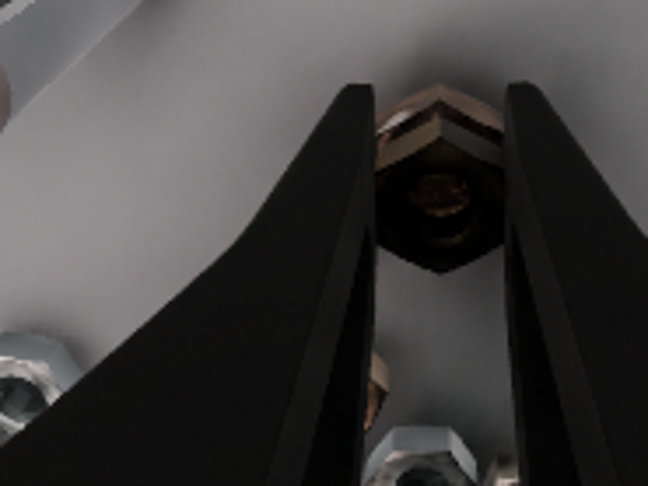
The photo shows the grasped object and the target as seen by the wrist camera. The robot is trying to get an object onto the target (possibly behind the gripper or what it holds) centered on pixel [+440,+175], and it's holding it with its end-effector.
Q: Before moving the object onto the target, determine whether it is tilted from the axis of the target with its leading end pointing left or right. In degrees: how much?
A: 0 degrees
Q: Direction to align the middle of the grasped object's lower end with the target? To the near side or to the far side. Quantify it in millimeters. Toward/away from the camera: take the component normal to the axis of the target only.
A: 0 mm
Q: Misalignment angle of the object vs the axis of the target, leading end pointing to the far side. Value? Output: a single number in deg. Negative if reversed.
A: 0
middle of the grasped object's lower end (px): (440, 183)
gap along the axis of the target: 1 mm
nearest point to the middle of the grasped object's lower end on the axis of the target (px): (440, 180)
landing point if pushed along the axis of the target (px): (440, 178)
